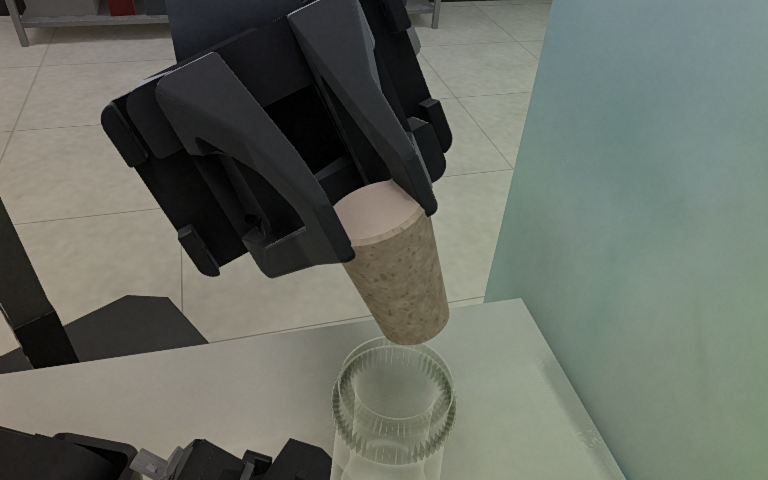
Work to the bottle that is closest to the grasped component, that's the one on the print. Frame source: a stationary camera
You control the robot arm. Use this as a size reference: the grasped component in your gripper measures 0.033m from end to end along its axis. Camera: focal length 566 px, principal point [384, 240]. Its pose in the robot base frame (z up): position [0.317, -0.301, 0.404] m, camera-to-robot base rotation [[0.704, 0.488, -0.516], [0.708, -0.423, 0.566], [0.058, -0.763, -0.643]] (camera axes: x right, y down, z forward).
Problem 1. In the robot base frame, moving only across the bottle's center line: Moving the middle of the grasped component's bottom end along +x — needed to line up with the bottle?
yes
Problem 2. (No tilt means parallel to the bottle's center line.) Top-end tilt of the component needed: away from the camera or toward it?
The top end needs tilting 2° toward the camera.
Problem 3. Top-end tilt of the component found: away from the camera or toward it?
The top end is tilted 2° away from the camera.
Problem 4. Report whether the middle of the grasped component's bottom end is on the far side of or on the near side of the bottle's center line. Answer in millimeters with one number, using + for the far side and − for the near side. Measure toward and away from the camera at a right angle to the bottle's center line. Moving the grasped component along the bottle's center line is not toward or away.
8.0
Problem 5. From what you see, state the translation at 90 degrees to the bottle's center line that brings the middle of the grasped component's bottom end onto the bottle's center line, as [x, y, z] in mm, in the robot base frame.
[2.6, -8.1, 0.0]
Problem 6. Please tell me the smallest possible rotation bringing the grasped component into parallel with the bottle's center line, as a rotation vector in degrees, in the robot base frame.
[-11, 18, 0]
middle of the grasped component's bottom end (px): [416, 321]
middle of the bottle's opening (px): [396, 377]
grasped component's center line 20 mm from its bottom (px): [391, 257]
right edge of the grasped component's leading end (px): [450, 316]
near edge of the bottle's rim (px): [391, 416]
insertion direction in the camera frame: [-0.06, 0.76, 0.64]
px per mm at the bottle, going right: 4.1
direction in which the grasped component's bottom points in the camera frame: [0.30, 0.78, 0.55]
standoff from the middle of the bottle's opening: 11.8 mm
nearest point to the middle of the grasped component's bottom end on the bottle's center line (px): [400, 345]
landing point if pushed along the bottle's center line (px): [411, 352]
